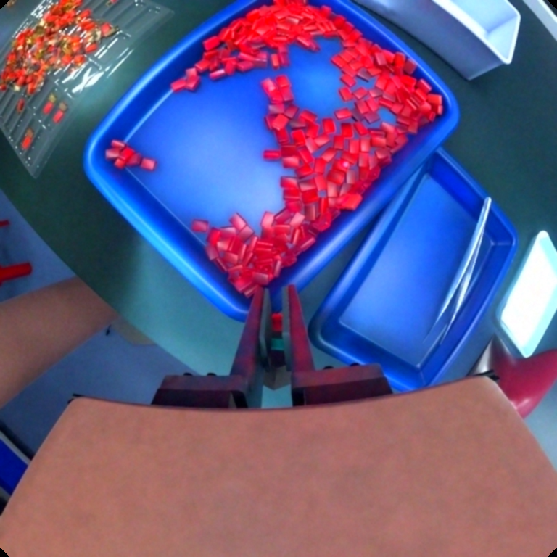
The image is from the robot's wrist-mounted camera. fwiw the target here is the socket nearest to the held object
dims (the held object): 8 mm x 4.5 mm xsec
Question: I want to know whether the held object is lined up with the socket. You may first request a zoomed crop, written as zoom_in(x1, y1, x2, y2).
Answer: zoom_in(220, 290, 320, 390)
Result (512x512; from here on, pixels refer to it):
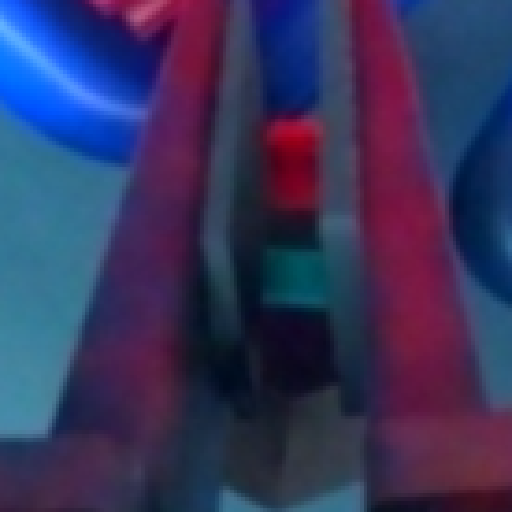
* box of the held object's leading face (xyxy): [262, 176, 331, 210]
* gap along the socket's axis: 8.5 mm
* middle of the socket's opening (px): [294, 277]
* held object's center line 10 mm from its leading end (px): [305, 141]
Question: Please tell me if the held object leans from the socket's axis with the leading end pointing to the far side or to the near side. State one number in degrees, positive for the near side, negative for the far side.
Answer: -16.0
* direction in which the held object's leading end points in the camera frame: [-0.10, 0.71, 0.70]
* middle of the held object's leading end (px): [296, 193]
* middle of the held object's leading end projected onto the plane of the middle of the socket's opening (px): [289, 248]
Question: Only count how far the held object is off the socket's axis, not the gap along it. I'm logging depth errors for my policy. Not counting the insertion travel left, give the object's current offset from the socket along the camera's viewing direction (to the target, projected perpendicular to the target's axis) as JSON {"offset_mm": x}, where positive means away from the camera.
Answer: {"offset_mm": 5.1}
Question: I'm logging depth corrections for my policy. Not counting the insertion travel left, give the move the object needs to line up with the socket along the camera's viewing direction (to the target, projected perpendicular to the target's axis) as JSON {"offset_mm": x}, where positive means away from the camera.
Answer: {"offset_mm": -5.1}
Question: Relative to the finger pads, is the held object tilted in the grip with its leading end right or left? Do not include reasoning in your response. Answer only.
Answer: left
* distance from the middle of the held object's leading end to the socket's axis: 5.2 mm
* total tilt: 16.0°
